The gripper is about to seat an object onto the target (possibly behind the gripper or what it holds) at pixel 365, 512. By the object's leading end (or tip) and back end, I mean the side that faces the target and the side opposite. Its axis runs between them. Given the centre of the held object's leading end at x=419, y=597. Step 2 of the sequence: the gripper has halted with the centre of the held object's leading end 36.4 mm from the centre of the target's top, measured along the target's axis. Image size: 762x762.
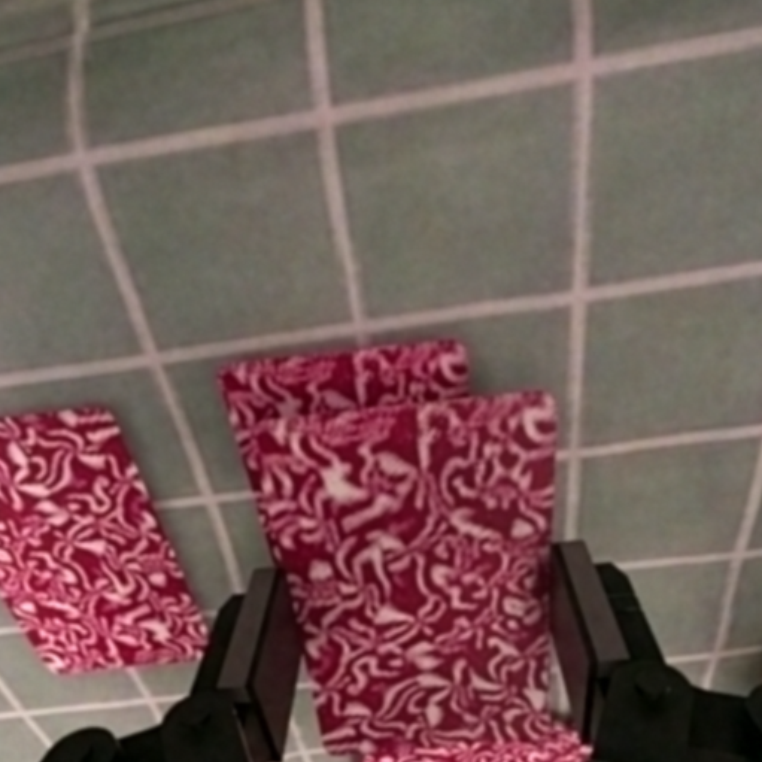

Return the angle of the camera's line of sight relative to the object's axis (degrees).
33
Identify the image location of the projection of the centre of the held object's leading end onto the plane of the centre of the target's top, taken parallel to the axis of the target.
x=416, y=506
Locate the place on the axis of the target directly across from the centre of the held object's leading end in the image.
x=358, y=603
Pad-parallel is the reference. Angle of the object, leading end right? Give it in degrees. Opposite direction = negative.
-1
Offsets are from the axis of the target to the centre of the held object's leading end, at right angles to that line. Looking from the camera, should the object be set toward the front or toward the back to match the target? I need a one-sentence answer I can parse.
It should be set toward the back.
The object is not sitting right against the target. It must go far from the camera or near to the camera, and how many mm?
Far from the camera, by 2.1 mm.
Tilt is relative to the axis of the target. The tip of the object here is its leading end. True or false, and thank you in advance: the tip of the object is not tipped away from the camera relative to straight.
False
